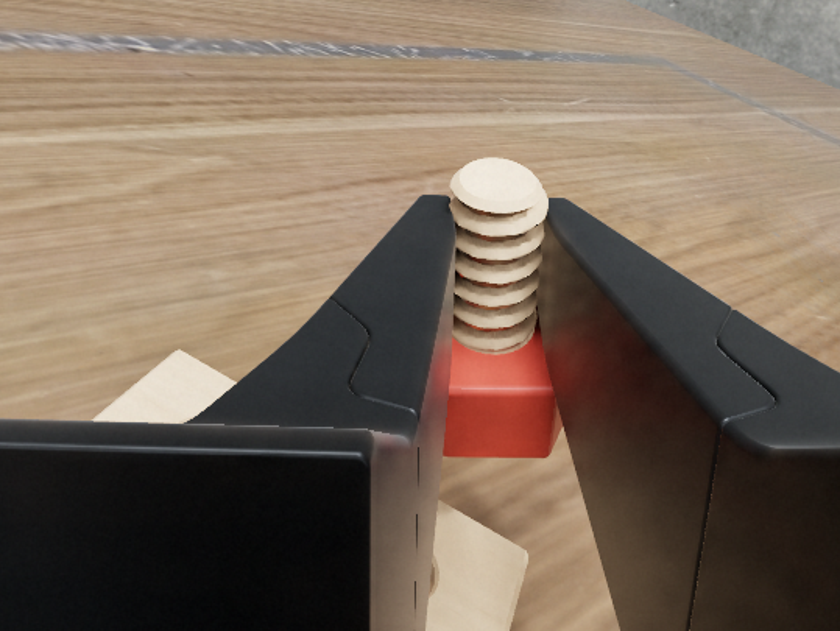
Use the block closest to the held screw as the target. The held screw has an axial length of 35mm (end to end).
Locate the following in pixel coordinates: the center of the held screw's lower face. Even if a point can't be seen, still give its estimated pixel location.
(485, 385)
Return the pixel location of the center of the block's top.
(298, 501)
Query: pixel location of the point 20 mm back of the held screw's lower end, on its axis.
(493, 274)
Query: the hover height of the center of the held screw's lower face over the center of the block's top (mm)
15 mm
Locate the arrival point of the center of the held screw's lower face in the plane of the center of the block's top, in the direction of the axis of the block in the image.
(454, 469)
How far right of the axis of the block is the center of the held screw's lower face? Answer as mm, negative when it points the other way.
+19
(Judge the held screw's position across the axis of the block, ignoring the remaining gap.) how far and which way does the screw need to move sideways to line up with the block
19 mm left
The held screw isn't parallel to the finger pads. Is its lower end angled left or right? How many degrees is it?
0 degrees
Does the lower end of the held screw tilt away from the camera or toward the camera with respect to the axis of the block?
Away
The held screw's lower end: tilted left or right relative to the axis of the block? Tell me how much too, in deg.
Right, 13 degrees
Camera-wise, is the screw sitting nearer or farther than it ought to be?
farther
